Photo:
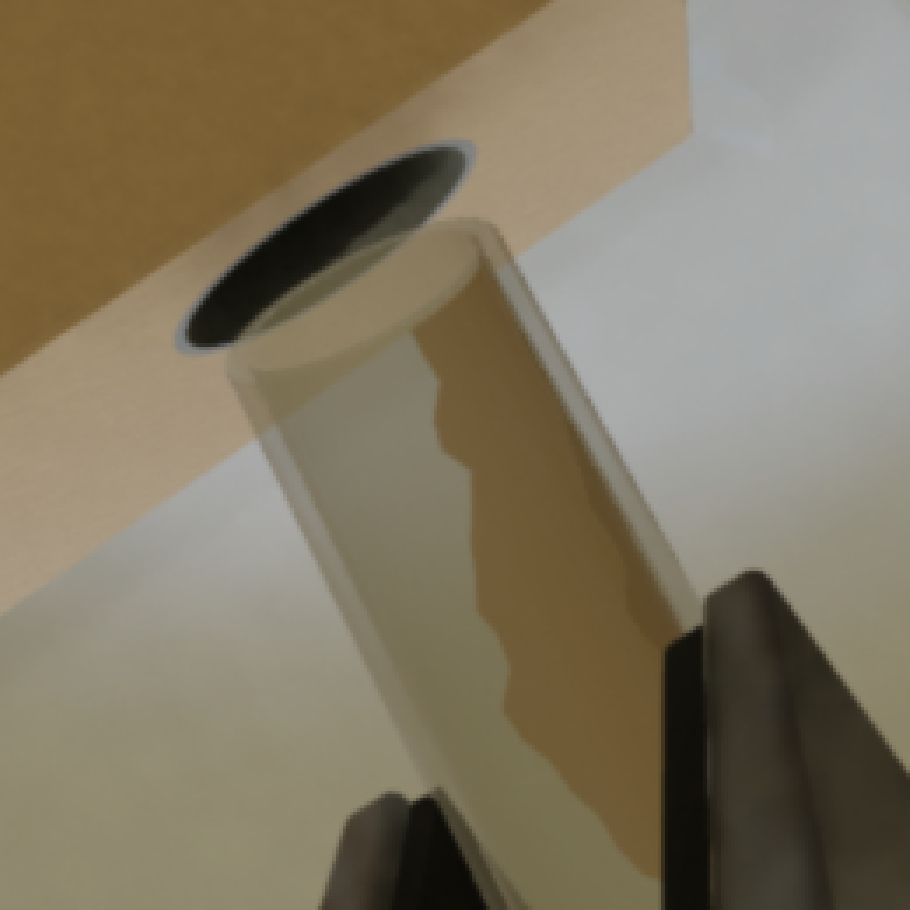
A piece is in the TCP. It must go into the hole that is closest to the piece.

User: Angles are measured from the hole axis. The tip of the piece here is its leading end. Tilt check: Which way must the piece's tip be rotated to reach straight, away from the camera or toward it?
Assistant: The tip must be rotated 4° toward the camera.
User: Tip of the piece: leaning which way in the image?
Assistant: Right
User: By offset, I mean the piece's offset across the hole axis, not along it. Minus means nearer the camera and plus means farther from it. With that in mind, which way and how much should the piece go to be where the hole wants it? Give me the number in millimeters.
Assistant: +9.6 mm
